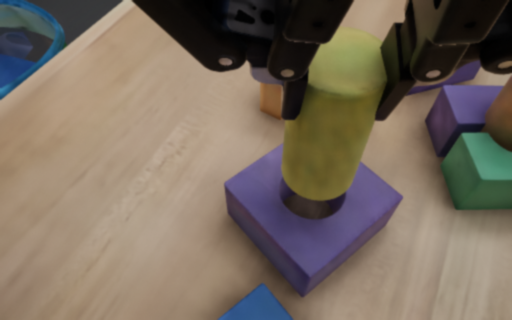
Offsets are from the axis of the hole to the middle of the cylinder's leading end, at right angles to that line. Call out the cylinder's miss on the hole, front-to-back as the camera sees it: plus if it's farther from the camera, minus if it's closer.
-4.0 mm

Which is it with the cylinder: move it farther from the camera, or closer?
Move it farther from the camera, 4.0 mm.

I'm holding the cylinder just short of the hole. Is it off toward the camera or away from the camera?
It's off toward the camera.
